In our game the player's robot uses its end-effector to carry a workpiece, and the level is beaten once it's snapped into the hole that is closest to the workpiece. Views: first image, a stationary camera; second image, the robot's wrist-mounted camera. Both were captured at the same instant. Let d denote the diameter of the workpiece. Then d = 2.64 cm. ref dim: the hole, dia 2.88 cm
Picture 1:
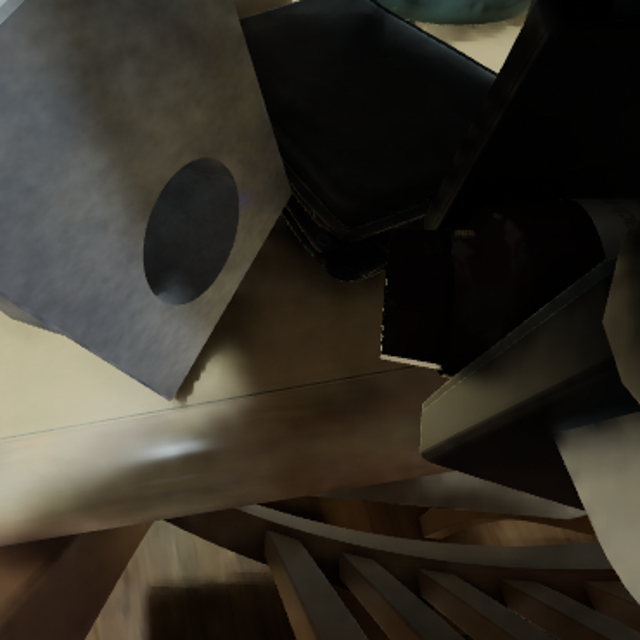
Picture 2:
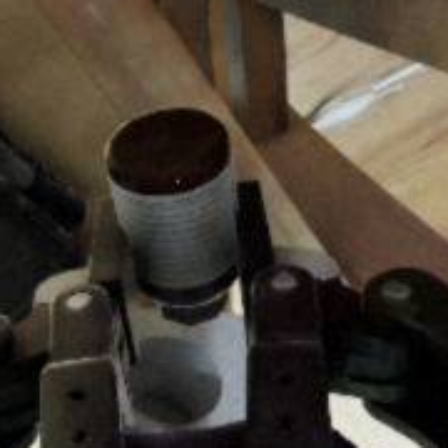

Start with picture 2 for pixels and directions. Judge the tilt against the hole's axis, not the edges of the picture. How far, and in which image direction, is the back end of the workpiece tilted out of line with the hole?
17.0° to the left
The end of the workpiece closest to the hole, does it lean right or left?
It leans right.
